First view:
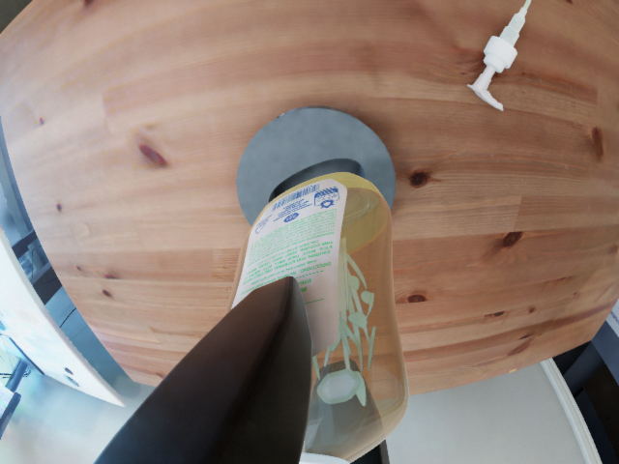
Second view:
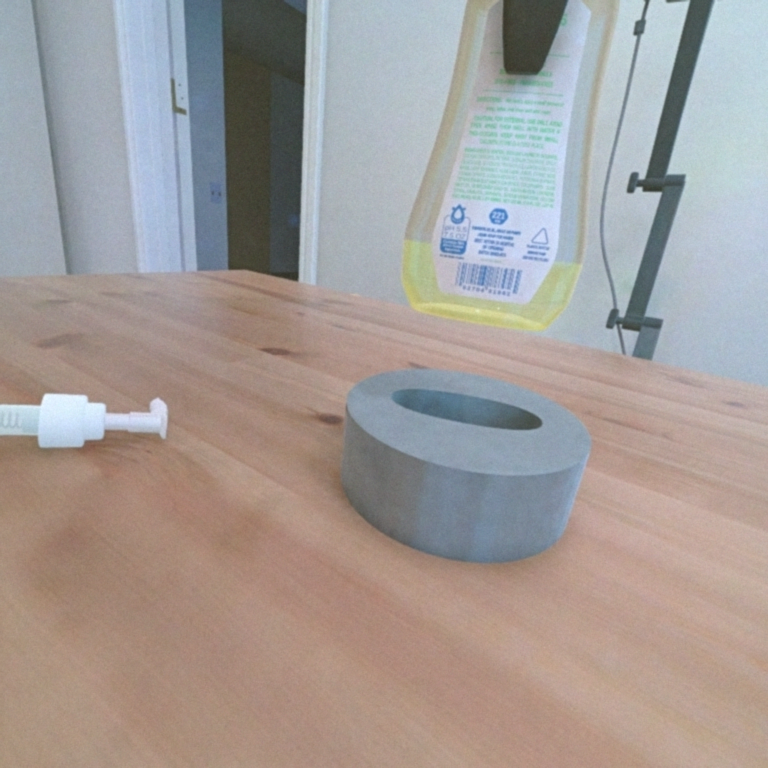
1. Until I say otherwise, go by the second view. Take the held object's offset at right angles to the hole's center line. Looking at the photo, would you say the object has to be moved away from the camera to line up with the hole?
Yes

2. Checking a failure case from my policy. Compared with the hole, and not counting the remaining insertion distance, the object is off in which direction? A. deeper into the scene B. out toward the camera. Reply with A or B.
B

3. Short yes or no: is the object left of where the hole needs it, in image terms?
Yes

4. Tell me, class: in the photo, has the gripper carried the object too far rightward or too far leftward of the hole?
It has carried it too far leftward.
